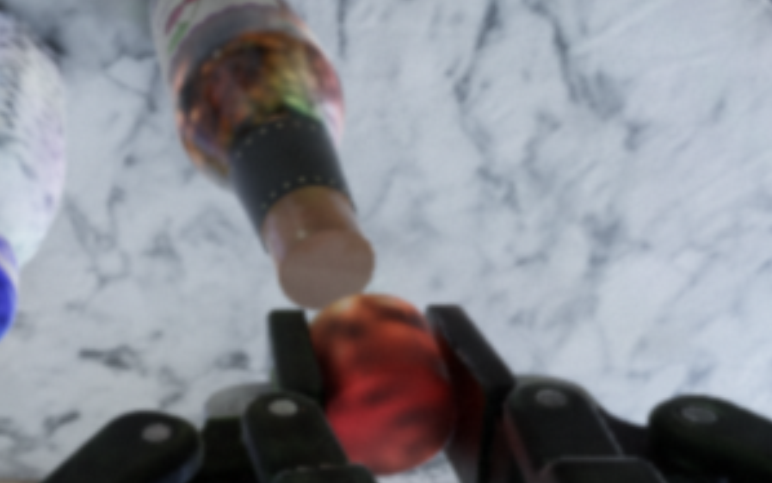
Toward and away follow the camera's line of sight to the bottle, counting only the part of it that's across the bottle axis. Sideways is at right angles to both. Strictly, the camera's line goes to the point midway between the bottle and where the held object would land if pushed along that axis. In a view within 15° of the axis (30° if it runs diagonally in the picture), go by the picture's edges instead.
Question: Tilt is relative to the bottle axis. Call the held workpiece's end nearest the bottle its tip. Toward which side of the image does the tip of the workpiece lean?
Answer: Right
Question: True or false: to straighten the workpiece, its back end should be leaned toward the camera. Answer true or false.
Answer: false
